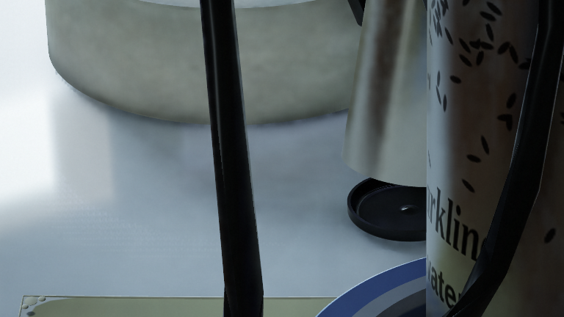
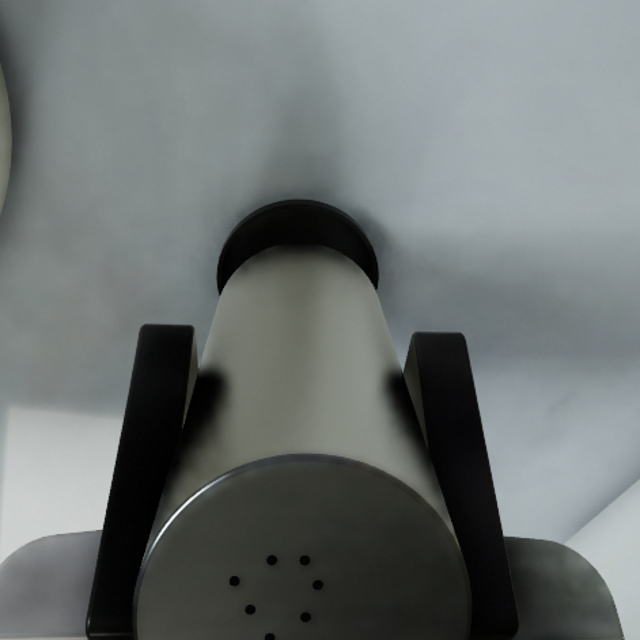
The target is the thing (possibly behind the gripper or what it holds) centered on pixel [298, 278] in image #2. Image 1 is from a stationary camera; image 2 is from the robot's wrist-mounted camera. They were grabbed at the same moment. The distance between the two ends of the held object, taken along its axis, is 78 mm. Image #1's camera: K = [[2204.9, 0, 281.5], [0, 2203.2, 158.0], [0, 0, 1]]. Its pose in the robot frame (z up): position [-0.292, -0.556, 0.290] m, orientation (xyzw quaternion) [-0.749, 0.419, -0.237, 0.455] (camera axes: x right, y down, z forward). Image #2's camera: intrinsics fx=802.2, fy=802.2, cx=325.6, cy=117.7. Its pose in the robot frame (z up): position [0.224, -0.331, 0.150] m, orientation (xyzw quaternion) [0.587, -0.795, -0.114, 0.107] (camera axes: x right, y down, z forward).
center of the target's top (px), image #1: (409, 200)
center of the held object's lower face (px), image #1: (401, 163)
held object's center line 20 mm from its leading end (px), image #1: (413, 91)
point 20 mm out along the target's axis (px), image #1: (409, 133)
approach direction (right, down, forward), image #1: [0.03, 0.88, 0.47]
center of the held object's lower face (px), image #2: (299, 324)
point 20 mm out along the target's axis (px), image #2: (298, 334)
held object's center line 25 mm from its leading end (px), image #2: (299, 379)
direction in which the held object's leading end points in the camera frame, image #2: [-0.04, -0.10, 0.99]
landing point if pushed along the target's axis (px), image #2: (298, 291)
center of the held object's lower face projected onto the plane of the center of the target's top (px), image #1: (401, 204)

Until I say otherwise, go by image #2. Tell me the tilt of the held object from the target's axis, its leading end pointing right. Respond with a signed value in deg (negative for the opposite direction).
0

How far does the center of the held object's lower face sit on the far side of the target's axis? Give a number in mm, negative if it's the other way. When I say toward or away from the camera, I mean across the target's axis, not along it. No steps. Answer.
3

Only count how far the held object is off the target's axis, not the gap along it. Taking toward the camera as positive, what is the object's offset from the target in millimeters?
-3 mm

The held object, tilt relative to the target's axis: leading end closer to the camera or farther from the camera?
farther

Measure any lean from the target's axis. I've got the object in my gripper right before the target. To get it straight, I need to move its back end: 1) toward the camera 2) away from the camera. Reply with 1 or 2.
2

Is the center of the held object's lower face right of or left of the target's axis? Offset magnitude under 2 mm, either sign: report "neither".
neither

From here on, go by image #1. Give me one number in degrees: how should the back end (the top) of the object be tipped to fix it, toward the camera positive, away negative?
+8°

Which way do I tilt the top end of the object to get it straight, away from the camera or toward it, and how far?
Toward the camera, 8 degrees
